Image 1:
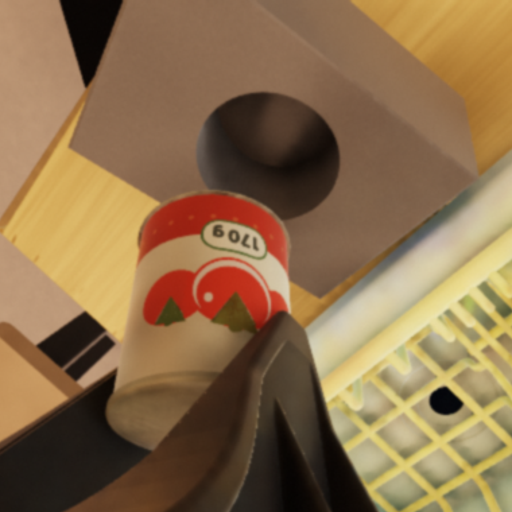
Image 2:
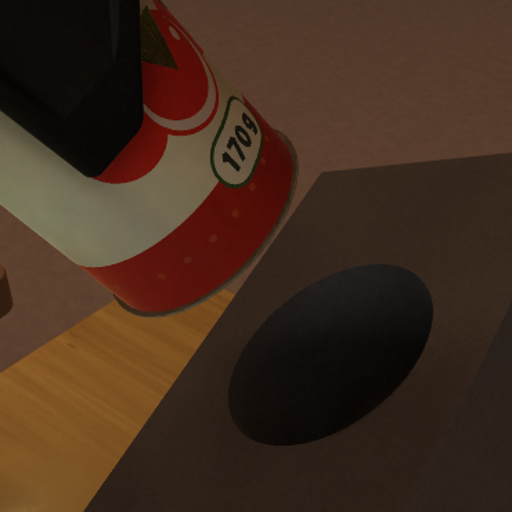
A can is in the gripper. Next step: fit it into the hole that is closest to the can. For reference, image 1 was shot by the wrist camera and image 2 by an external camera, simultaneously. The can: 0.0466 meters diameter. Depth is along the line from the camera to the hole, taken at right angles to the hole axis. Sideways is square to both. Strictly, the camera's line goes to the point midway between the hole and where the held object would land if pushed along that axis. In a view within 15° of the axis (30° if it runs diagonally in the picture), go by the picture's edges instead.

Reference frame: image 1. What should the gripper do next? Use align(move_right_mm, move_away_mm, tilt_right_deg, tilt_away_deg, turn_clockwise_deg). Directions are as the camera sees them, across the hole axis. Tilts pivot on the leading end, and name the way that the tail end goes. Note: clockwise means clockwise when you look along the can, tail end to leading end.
align(8.2, -11.4, -10, -1, 0)
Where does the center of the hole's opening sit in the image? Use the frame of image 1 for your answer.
(266, 163)
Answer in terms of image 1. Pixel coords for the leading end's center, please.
(214, 250)
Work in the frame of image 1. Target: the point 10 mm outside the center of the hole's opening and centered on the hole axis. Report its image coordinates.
(261, 181)
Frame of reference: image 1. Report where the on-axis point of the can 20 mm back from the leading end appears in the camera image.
(210, 301)
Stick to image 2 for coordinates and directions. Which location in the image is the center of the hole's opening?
(326, 348)
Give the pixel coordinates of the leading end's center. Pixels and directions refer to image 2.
(201, 217)
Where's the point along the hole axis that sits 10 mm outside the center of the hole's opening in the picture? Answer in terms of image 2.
(302, 315)
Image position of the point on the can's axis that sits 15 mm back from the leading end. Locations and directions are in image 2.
(151, 170)
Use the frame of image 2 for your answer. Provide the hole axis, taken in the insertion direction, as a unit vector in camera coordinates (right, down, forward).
[0.49, 0.71, 0.51]
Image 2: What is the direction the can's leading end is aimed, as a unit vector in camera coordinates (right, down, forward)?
[0.54, 0.57, 0.62]
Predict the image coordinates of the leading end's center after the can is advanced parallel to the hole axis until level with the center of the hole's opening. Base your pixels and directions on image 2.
(289, 331)
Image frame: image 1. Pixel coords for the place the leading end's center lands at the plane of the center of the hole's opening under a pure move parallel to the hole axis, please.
(235, 183)
